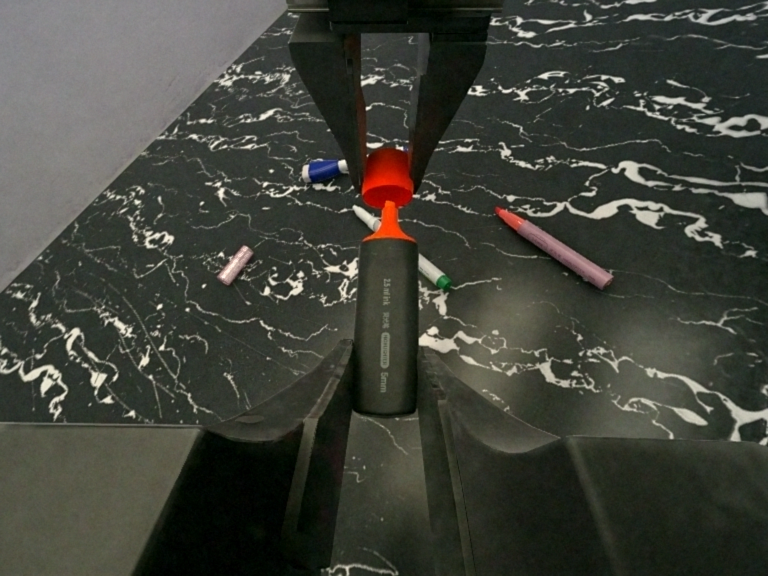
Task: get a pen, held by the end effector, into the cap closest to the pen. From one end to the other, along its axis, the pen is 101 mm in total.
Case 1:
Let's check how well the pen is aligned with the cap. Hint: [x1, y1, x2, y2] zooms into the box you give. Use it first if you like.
[350, 140, 470, 260]
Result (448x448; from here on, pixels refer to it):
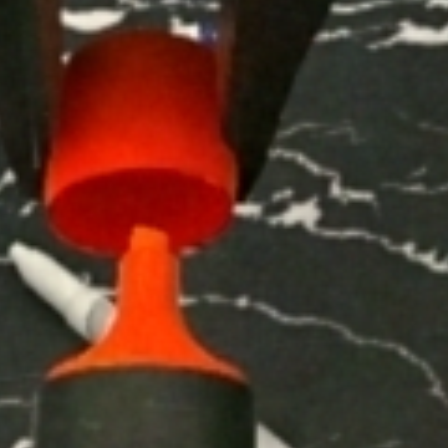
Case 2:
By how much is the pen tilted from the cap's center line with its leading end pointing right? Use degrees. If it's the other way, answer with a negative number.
1
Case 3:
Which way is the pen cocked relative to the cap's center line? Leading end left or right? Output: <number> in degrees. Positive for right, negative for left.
1
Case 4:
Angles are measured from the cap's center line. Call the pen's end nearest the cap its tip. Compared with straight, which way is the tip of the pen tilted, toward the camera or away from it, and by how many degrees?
Toward the camera, 7°
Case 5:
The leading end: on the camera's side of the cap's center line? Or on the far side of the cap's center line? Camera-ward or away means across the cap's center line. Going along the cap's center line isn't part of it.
Camera's side
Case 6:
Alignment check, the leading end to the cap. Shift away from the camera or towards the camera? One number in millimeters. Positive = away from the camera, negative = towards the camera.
7.9
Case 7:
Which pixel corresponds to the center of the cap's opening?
[140, 213]
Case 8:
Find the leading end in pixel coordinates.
[150, 226]
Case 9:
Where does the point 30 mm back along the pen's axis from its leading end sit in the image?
[144, 420]
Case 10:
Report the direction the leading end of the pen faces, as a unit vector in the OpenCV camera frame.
[0.03, -0.90, 0.44]
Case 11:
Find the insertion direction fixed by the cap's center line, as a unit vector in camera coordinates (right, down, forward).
[0.01, -0.83, 0.55]
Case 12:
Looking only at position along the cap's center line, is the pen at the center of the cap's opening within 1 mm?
No
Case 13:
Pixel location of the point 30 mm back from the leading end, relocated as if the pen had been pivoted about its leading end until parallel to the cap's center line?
[148, 401]
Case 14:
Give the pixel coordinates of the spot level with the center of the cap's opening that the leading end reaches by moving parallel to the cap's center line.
[150, 169]
